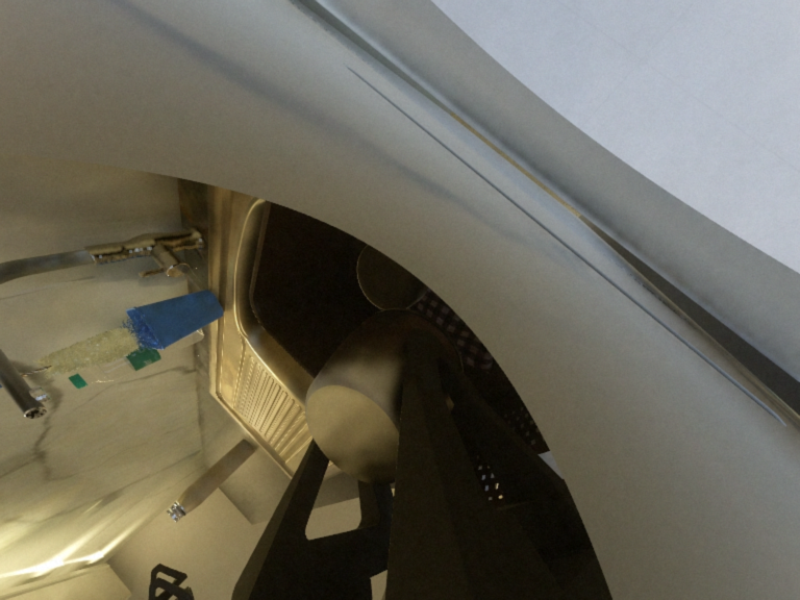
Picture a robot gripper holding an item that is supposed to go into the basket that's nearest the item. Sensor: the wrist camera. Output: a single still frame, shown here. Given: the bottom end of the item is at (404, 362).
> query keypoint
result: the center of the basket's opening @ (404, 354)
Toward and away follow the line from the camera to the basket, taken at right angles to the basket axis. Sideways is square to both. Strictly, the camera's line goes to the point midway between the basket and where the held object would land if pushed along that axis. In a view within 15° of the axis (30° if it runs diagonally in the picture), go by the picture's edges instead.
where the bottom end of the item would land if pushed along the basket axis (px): (409, 356)
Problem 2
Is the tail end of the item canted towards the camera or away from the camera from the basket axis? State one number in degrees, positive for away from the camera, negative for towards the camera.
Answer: -10
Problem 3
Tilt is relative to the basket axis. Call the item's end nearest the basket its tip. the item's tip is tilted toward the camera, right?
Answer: no
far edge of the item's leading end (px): (379, 395)
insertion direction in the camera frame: [0.46, -0.41, 0.79]
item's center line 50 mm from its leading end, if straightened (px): (348, 440)
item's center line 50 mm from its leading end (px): (355, 430)
